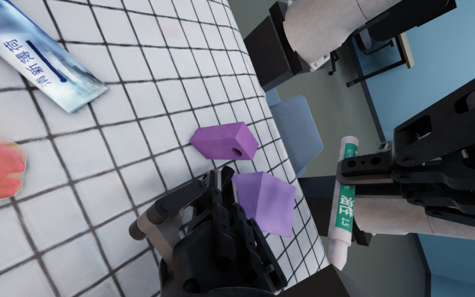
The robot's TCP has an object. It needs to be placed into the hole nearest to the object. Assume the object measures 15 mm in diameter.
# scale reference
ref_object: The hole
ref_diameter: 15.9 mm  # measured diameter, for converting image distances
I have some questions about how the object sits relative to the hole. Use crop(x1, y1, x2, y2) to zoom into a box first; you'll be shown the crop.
crop(190, 120, 290, 220)
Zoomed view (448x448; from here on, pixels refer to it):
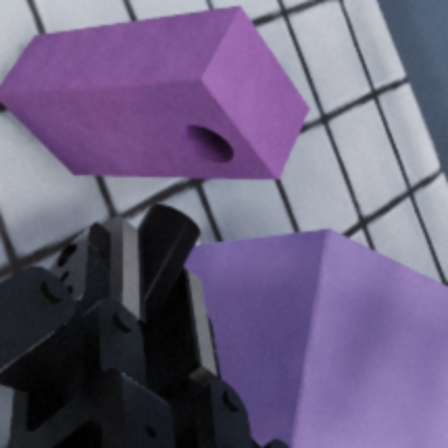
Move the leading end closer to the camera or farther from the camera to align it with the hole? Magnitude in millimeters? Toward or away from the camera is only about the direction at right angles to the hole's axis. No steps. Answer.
closer, 4.4 mm
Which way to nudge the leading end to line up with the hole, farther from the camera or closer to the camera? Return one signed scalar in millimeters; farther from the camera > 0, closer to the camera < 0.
-4.4
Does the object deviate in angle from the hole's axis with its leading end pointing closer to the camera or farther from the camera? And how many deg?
closer, 1 degree
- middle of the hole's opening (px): (205, 144)
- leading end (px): (174, 220)
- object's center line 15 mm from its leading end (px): (147, 270)
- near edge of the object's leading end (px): (179, 209)
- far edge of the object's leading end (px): (169, 230)
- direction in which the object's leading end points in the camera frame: [0.41, -0.77, 0.49]
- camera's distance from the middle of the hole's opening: 21.8 cm
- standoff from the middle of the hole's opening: 21.3 mm
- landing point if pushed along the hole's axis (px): (207, 154)
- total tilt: 1 degree
